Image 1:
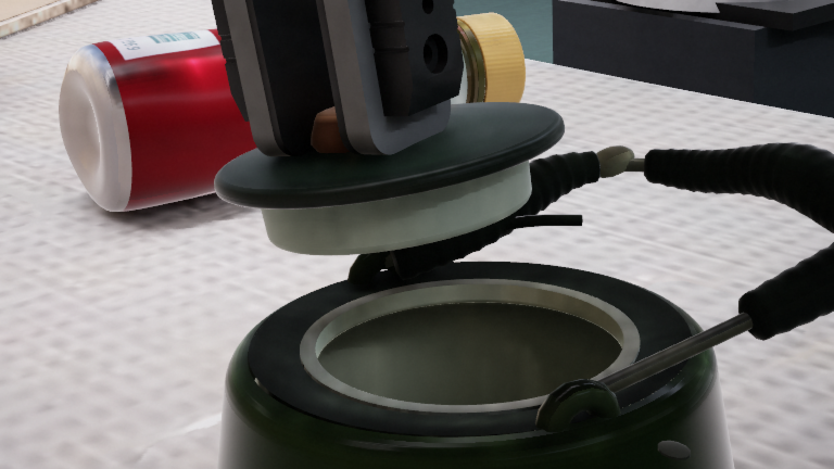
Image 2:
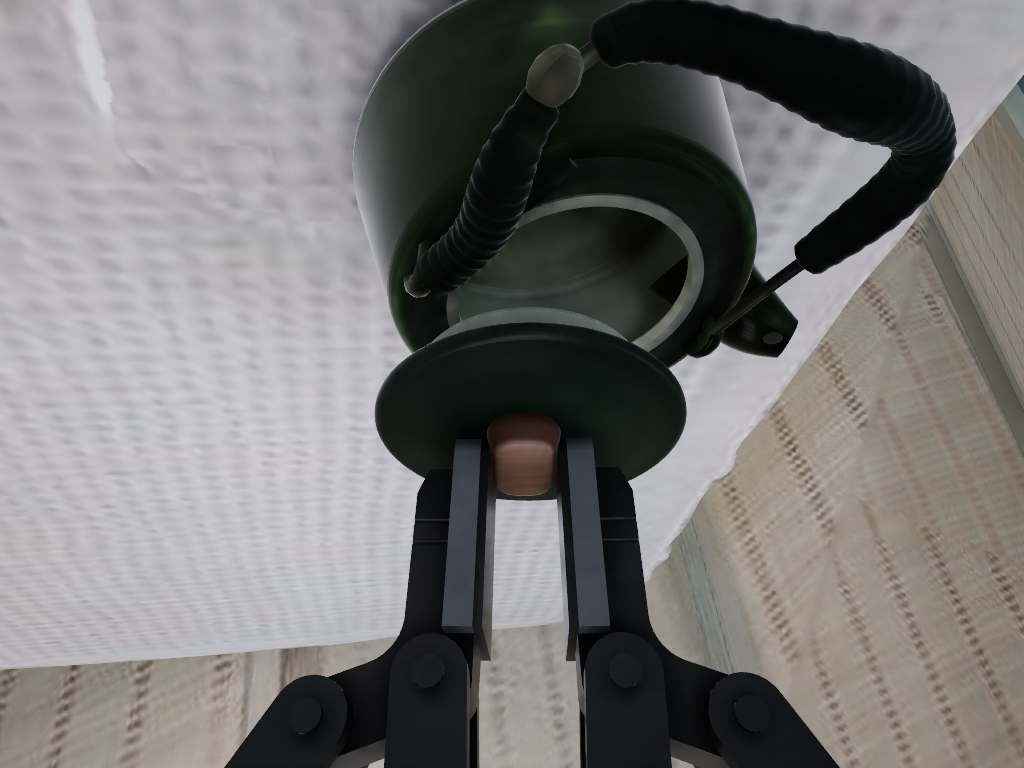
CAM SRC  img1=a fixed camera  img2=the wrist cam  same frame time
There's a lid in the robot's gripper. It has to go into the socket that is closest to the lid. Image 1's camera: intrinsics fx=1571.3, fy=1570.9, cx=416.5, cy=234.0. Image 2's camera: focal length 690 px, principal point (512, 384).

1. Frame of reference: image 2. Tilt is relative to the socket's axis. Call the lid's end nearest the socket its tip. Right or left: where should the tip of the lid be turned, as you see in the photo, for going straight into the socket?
left

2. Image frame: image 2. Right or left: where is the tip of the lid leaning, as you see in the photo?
right

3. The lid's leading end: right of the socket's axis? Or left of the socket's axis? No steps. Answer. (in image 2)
left
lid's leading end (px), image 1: (400, 216)
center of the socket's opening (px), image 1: (469, 337)
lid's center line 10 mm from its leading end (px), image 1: (390, 161)
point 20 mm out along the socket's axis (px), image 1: (465, 229)
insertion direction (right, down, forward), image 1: [0.04, 0.94, 0.33]
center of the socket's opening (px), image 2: (576, 302)
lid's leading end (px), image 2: (529, 379)
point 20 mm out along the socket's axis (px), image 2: (594, 370)
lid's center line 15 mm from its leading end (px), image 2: (529, 440)
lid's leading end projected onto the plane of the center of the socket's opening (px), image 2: (515, 310)
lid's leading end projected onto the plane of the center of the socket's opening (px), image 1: (405, 321)

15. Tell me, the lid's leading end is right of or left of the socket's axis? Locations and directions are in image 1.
left
